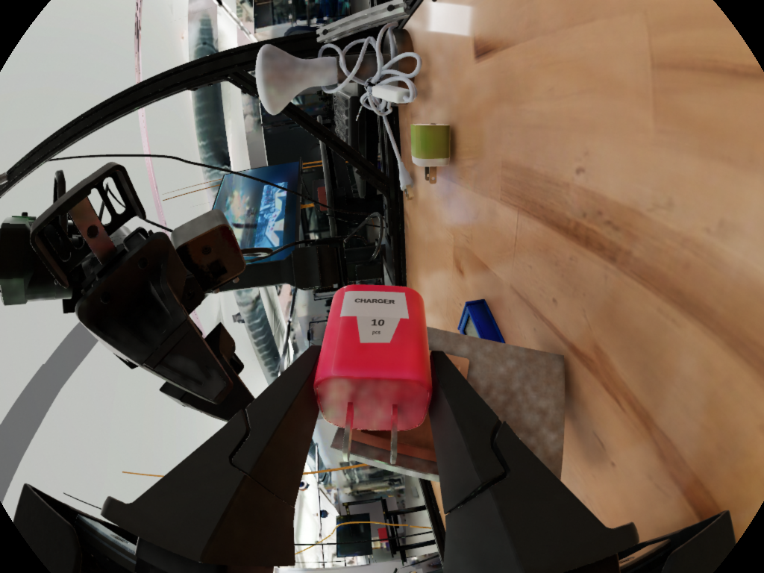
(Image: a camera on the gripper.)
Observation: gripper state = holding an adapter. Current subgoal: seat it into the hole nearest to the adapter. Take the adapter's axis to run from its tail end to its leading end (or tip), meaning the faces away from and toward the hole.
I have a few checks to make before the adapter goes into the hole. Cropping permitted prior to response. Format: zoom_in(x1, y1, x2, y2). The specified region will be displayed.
zoom_in(210, 250, 480, 520)
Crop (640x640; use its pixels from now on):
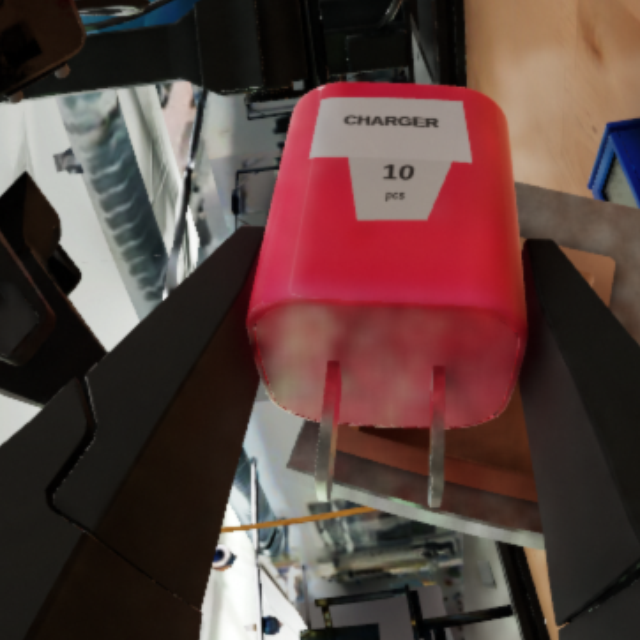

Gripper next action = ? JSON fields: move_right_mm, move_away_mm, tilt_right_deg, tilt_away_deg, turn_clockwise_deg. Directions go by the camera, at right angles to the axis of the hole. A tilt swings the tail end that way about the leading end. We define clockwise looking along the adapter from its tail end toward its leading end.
{"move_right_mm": 14.4, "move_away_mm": -0.1, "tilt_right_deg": 0, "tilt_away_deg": -11, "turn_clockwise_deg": 15}

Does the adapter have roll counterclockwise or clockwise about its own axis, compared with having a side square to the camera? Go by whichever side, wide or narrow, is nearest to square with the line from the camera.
clockwise
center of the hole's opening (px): (480, 349)
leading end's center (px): (393, 321)
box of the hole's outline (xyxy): [348, 231, 594, 480]
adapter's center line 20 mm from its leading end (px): (393, 242)
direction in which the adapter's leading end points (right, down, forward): [-0.01, 0.78, 0.62]

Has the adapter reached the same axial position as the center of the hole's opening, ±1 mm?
no
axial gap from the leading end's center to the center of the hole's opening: 10 mm
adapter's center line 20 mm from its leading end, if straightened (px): (389, 265)
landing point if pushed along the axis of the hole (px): (395, 342)
